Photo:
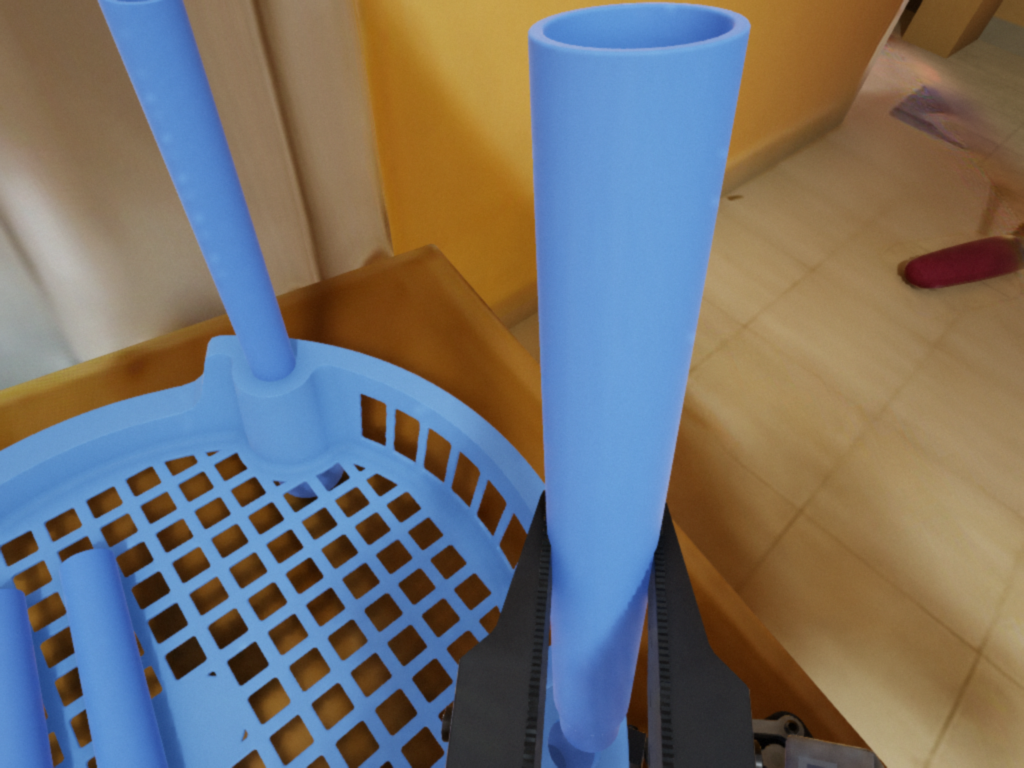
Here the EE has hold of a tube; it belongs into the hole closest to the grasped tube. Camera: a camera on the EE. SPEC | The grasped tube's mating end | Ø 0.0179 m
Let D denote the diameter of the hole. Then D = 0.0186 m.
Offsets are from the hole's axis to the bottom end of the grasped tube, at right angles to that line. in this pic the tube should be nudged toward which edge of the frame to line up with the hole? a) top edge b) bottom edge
b

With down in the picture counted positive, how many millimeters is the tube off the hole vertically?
-2 mm

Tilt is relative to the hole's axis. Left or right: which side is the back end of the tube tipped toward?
Left

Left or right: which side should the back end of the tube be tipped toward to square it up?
Right

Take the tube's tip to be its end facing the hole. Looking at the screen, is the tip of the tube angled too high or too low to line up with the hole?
Too low

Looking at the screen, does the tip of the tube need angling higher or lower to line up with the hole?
Higher

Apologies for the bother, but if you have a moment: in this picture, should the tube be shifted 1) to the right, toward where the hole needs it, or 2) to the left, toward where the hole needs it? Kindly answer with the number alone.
1

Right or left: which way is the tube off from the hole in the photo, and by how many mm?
Left, 1 mm
